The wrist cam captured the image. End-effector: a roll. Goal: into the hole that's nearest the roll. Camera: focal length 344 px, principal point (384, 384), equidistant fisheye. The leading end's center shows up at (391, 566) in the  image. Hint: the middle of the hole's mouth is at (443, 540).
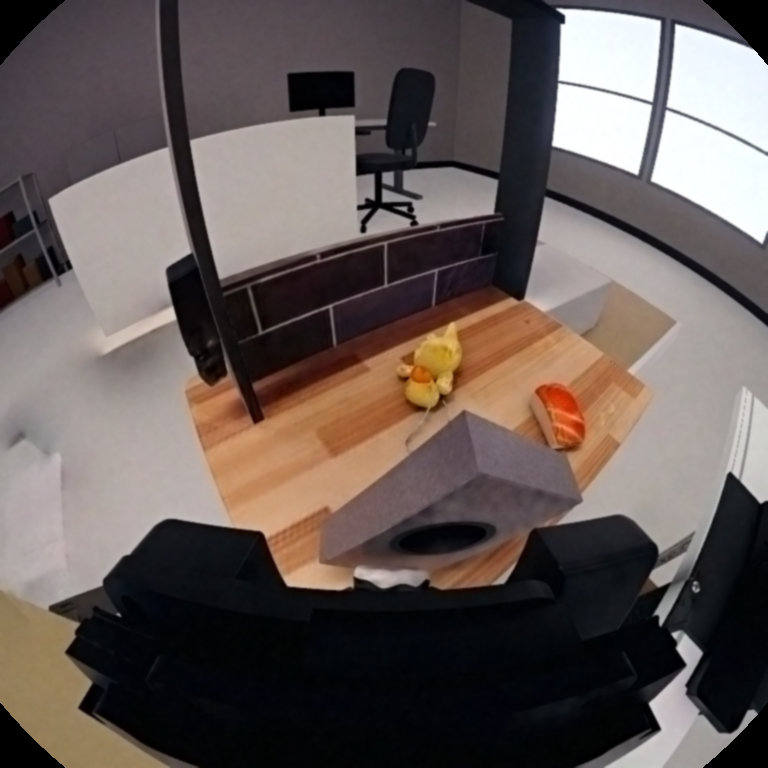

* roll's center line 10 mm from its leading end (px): (390, 587)
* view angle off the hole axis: 73°
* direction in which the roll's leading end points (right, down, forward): [0.04, -0.88, 0.47]
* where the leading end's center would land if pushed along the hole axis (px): (390, 552)
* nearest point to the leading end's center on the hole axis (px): (444, 554)

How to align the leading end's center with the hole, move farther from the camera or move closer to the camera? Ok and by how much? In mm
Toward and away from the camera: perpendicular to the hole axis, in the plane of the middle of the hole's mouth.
closer, 11.1 mm

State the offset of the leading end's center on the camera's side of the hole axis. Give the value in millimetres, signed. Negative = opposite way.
-11.1

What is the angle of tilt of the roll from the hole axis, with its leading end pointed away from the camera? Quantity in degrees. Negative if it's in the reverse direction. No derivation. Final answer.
-15

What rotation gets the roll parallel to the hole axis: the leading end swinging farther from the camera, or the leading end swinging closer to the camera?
farther

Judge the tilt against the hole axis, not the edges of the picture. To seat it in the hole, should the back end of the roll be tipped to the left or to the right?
right

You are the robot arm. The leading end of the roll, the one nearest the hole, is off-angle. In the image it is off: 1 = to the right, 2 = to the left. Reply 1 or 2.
1
